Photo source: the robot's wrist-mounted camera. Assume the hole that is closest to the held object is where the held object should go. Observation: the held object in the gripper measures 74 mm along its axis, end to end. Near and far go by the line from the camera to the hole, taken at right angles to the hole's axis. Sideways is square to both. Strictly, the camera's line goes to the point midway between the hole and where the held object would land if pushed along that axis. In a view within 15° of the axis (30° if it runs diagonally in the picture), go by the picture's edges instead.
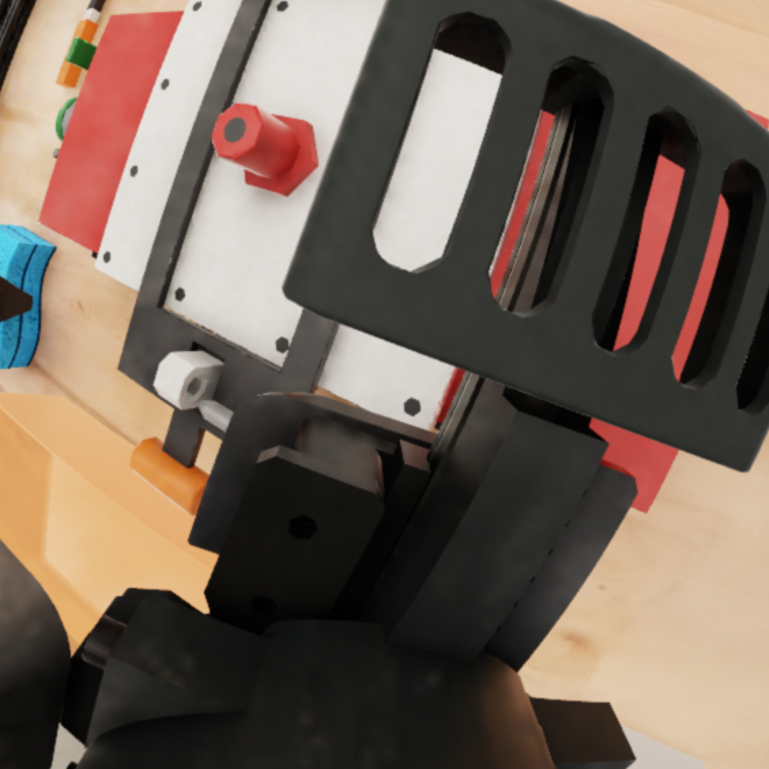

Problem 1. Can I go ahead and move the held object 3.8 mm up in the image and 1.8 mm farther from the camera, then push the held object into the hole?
Yes. It's already straight, so go ahead.
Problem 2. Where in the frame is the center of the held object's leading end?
(200, 404)
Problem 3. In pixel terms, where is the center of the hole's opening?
(196, 387)
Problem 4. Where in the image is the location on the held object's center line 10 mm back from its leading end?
(223, 418)
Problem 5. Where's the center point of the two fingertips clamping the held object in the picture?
(350, 482)
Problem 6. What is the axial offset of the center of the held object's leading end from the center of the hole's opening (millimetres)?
5.7
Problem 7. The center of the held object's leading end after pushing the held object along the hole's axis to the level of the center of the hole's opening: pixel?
(188, 396)
